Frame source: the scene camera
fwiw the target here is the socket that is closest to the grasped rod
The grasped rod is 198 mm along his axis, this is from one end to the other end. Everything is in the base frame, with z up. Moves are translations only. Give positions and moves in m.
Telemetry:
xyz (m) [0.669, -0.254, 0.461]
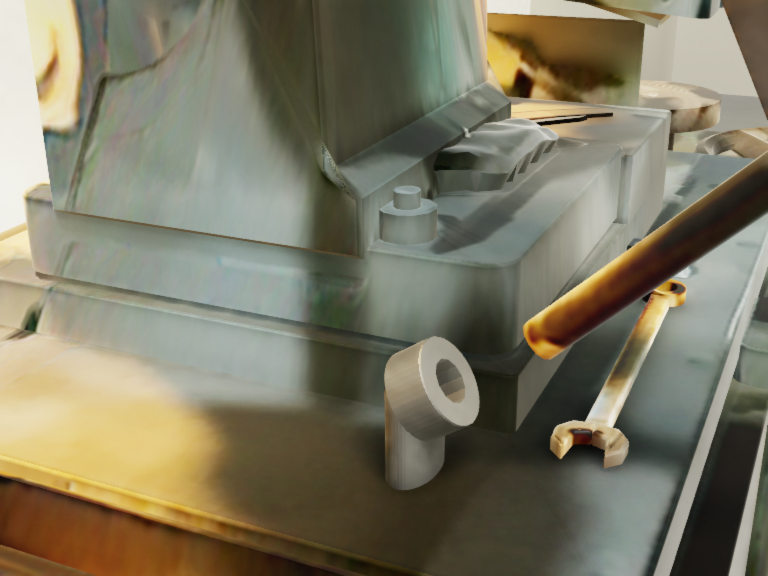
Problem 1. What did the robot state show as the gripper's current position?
[0.669, -0.254, 0.461]
